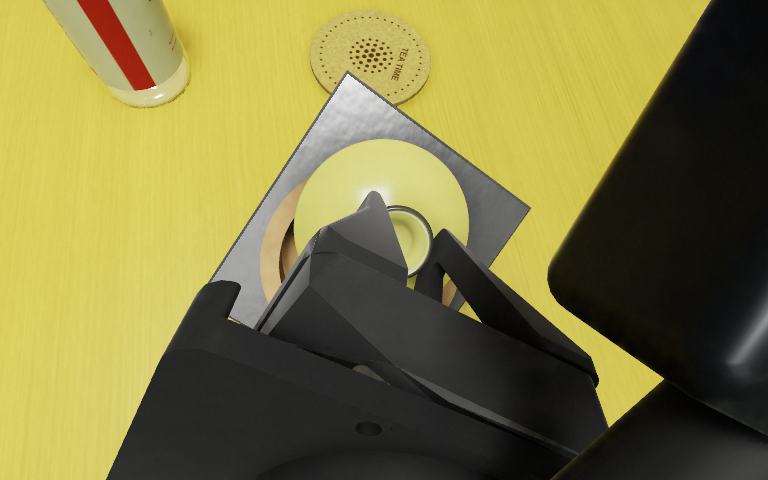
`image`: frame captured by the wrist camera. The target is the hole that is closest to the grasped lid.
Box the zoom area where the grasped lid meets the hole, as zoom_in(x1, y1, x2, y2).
zoom_in(180, 30, 590, 440)
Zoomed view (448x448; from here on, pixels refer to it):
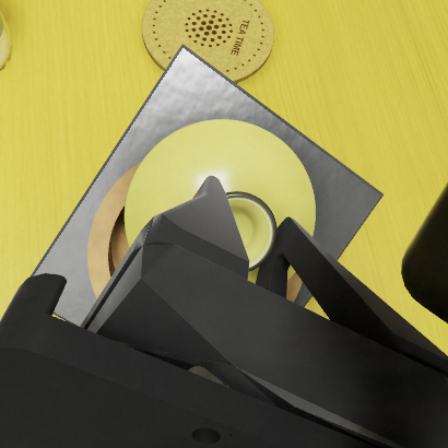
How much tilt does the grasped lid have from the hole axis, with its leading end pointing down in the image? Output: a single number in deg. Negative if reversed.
-0.2
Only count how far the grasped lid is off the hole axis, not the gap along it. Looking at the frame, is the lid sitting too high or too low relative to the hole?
Too high
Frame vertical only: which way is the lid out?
Toward the top
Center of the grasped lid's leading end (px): [222, 217]
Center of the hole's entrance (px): [201, 256]
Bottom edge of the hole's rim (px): [202, 342]
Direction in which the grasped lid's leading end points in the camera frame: [-0.15, -0.19, 0.97]
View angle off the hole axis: 15.4°
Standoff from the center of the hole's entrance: 12.6 mm
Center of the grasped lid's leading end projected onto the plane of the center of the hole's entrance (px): [217, 212]
